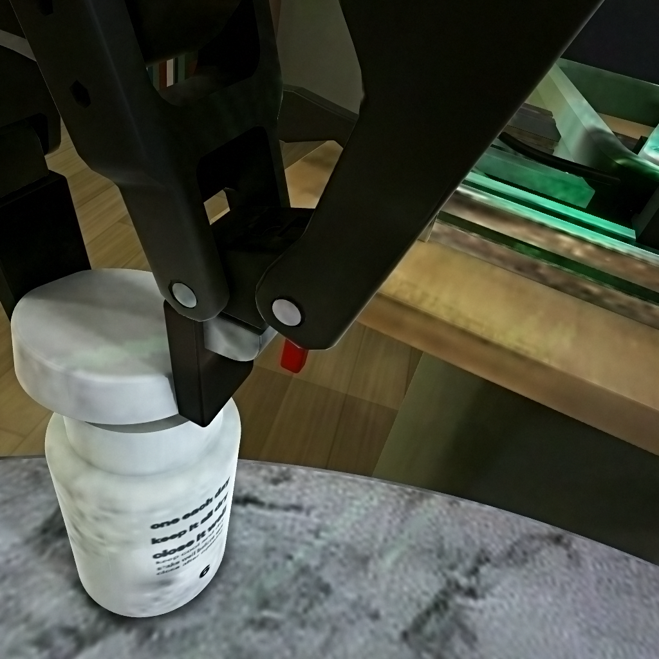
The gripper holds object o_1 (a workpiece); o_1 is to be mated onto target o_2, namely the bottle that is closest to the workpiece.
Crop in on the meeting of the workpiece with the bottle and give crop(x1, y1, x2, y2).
crop(0, 210, 340, 550)
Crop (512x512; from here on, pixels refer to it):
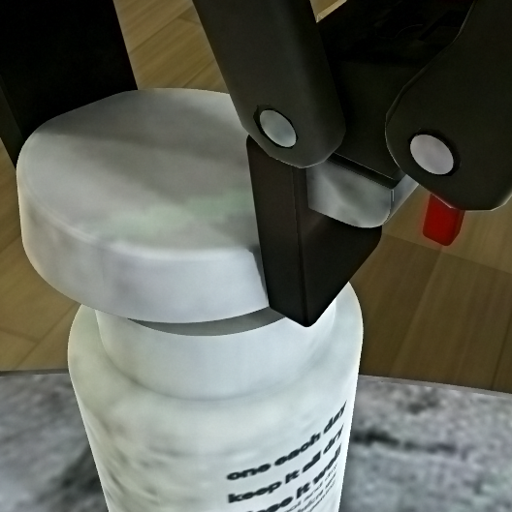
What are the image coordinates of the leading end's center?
(190, 222)
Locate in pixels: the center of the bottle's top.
(219, 240)
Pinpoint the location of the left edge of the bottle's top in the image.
(83, 251)
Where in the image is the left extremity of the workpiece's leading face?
(23, 223)
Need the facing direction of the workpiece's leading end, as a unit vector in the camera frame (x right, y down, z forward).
[-0.26, 0.82, 0.52]
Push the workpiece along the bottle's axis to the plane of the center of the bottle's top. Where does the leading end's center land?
(191, 239)
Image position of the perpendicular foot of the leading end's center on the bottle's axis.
(218, 223)
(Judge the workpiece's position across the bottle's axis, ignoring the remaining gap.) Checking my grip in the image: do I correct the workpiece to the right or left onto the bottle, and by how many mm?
Right, 4.3 mm
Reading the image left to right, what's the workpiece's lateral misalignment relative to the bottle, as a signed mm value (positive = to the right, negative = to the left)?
-4.3 mm
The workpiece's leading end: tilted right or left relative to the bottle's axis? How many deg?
6° left
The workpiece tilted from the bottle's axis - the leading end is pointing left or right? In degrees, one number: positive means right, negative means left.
-6
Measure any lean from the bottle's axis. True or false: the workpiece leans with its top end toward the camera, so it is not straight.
False
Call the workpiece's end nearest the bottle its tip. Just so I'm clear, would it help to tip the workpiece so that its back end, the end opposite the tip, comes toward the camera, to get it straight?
Yes
